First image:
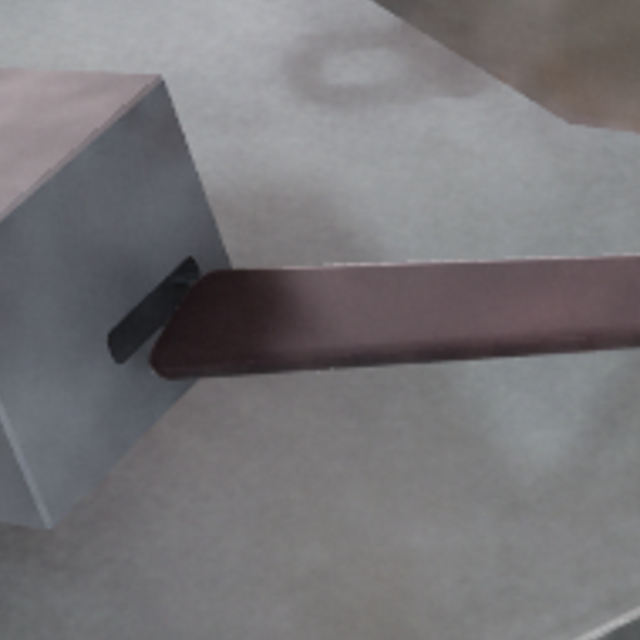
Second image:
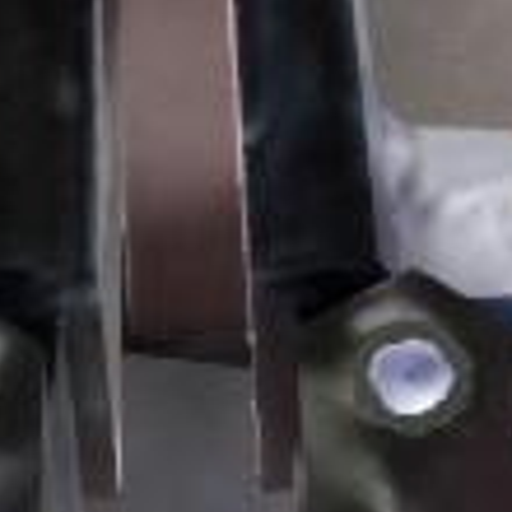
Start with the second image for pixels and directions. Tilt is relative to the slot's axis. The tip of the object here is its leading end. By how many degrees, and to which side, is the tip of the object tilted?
3° to the right
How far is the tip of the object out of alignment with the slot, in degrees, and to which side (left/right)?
3 degrees, right
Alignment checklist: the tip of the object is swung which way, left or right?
right
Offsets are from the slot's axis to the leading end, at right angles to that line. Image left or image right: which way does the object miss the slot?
Image right
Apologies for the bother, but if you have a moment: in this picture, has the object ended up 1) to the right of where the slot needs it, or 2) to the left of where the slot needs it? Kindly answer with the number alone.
1
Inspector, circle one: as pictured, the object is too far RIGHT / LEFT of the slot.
Right
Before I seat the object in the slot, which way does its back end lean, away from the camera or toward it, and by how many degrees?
Toward the camera, by 7 degrees.
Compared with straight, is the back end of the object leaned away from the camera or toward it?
Toward the camera
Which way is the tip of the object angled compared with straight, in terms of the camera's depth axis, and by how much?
Away from the camera, 7°
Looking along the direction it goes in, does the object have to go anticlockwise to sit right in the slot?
No
